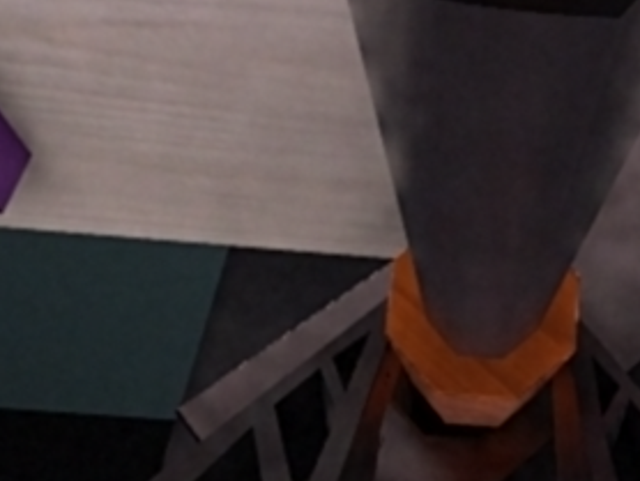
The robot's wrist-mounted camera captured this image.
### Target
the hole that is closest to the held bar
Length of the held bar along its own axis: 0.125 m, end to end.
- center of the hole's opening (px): (457, 378)
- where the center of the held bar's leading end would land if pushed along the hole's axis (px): (478, 376)
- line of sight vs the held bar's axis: 8°
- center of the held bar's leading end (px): (477, 363)
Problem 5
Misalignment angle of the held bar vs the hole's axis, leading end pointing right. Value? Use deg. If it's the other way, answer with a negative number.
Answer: -1
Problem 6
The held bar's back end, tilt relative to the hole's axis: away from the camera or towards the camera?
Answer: towards
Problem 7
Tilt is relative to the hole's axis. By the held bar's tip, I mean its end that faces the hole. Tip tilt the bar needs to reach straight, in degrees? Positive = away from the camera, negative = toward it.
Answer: -19°
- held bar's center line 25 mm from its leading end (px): (481, 331)
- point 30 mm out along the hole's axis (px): (439, 260)
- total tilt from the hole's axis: 19°
